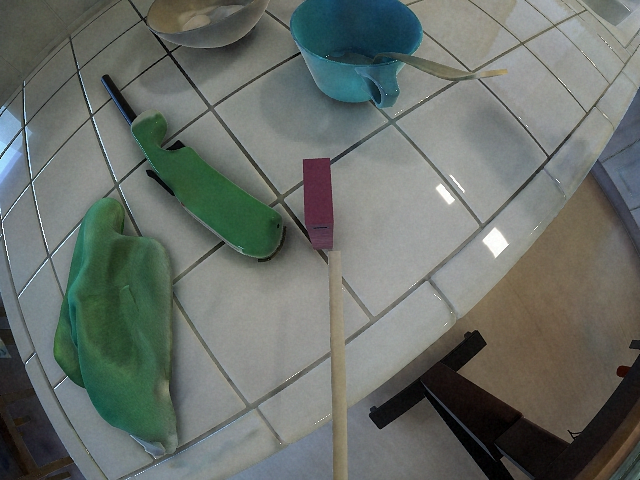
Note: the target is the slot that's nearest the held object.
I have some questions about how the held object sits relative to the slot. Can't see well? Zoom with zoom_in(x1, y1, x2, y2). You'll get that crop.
zoom_in(260, 200, 390, 330)
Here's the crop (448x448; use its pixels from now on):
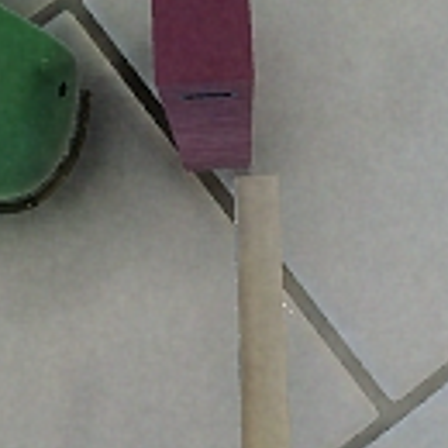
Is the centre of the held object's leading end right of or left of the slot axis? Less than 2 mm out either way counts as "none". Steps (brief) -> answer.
Leading end at (255, 177), slot at (207, 95)
Gap along the axis ≈ 12.2 mm
Pushed straight in, it lands at (250, 94)
Its miss has a component of 43.2 px right
Scale that way ≈ 6.92 px/mm
Offset = 43.2 / 6.92 = 6.2 mm
So: Right
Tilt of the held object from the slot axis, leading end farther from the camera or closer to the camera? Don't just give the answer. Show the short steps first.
If it were straight, the held object would be seen about 81° from end-on
It's seen about 66° from end-on
Its back end leans 81 - 66 = 15° closer to the camera, so its leading end points farther from the camera
So: Farther
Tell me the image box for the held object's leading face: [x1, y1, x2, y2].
[233, 174, 277, 180]
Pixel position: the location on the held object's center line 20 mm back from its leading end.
(260, 311)
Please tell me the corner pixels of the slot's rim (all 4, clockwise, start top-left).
(183, 95), (231, 93), (232, 96), (184, 98)
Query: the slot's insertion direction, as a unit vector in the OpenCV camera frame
[-0.05, -0.98, 0.19]
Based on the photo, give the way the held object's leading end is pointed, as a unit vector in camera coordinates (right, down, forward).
[-0.02, -0.90, 0.44]
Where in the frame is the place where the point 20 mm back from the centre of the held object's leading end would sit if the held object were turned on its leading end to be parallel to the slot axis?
(262, 317)
